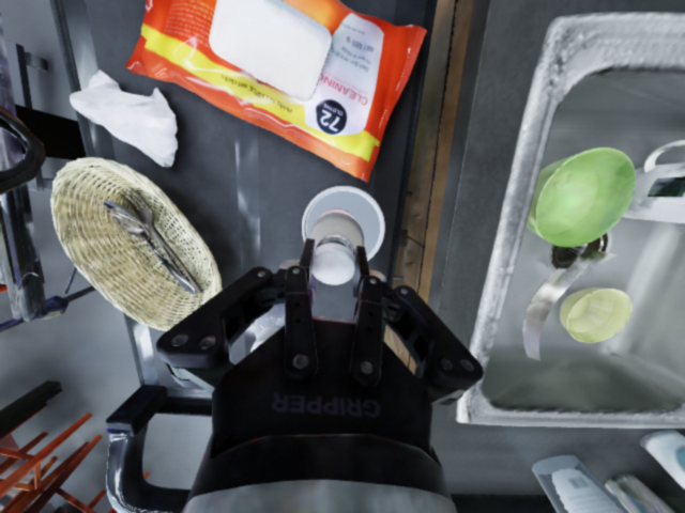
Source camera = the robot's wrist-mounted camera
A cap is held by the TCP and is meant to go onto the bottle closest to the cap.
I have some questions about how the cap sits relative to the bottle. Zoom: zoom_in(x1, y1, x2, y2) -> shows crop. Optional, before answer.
zoom_in(270, 210, 380, 320)
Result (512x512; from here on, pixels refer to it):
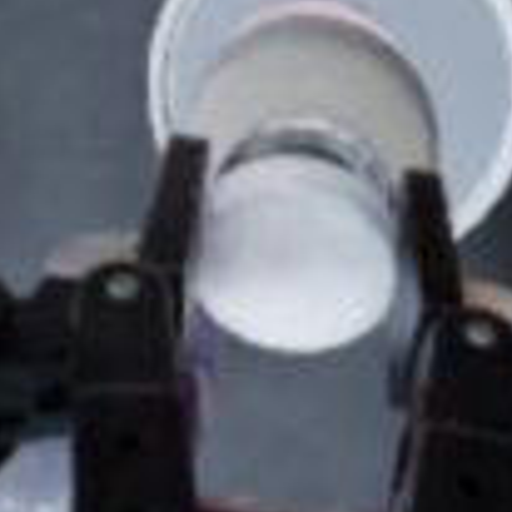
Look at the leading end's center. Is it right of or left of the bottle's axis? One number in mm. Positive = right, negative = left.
-0.5
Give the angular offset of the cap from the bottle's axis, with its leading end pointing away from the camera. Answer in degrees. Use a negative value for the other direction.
-23
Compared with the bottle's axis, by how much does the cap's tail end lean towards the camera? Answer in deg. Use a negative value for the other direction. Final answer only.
-23
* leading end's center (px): (296, 240)
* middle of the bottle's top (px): (301, 218)
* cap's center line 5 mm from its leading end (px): (293, 260)
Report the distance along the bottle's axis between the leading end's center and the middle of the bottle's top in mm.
Can't tell exactly from this far: roughly 0 to 17 mm. A closer look would help.
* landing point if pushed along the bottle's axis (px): (299, 217)
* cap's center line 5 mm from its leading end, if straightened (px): (295, 250)
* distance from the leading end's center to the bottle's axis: 0.5 mm
